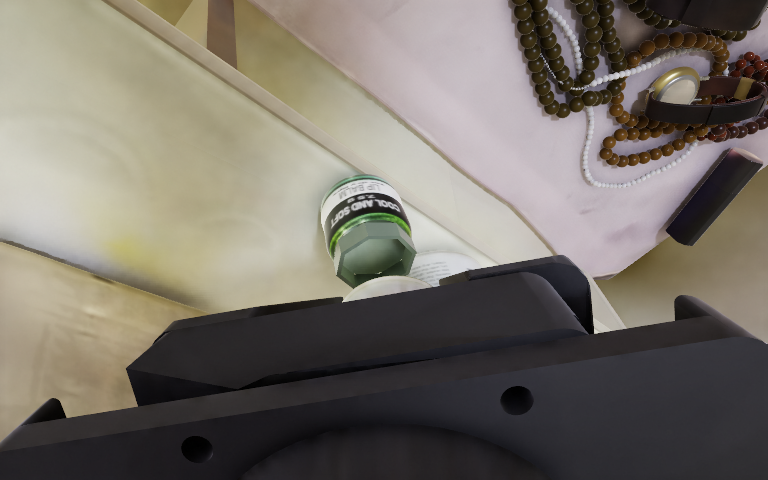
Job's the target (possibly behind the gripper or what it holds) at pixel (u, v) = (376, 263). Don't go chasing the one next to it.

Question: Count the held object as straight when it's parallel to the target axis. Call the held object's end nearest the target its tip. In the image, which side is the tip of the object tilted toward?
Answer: Right
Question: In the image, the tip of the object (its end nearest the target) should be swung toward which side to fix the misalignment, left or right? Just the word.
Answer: left
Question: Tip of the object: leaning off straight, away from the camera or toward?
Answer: Away
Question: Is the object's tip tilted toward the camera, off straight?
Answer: No.
